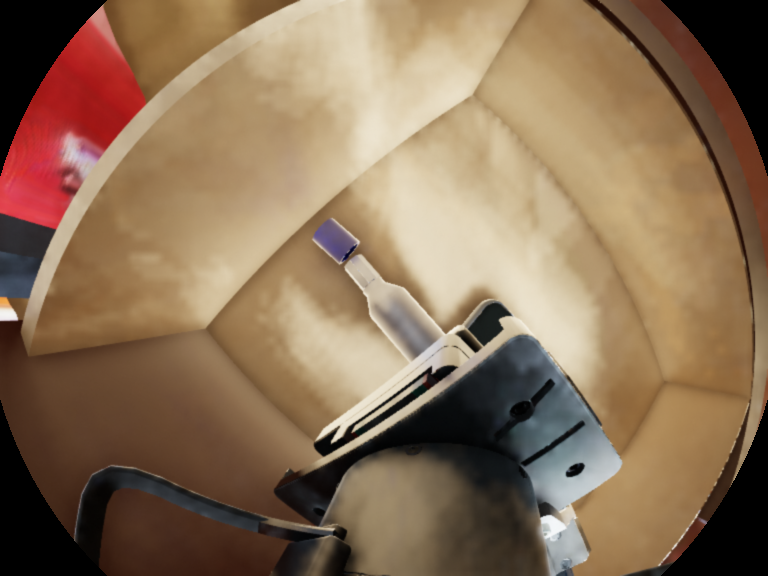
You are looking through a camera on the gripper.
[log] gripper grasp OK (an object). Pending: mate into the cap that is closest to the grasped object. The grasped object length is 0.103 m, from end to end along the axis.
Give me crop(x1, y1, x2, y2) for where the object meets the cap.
crop(300, 220, 420, 340)
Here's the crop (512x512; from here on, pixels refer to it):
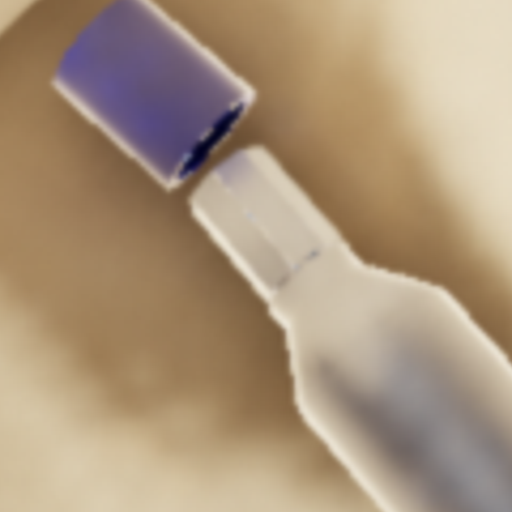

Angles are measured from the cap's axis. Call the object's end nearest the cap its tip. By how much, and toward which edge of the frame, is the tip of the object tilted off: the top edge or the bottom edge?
7° toward the top edge

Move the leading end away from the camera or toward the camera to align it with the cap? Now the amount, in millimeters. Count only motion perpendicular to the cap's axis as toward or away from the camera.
Hard to tell from this view: somewhere between 14 mm toward and 4 mm away. A closer look or another angle would help.

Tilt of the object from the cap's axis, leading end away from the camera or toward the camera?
Away

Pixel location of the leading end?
(227, 179)

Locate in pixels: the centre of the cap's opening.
(211, 140)

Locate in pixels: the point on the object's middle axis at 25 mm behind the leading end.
(338, 308)

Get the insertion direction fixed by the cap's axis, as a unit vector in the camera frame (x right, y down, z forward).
[-0.75, -0.66, -0.04]

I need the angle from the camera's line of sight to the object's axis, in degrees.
69

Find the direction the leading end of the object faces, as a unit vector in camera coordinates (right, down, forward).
[-0.64, -0.73, 0.22]

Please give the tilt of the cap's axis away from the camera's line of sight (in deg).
82

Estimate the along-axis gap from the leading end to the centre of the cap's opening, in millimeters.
5

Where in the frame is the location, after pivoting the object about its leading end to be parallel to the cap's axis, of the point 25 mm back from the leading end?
(357, 295)

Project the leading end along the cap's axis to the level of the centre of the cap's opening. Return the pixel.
(202, 157)

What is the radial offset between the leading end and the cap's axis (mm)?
6
